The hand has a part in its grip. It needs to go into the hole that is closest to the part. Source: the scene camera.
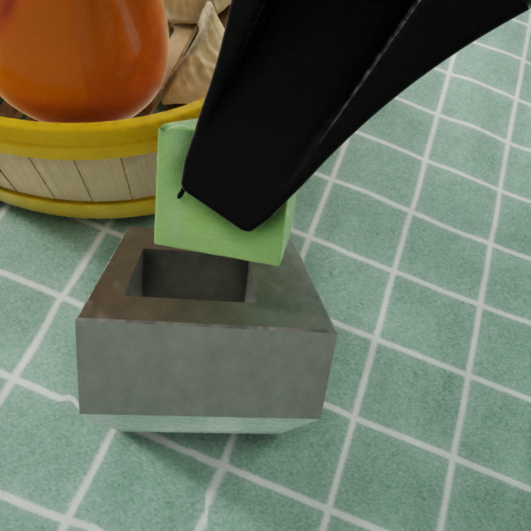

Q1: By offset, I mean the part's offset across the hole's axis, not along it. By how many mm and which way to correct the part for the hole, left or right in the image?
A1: 9.9 mm left
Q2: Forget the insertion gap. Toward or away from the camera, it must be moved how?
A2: Away from the camera
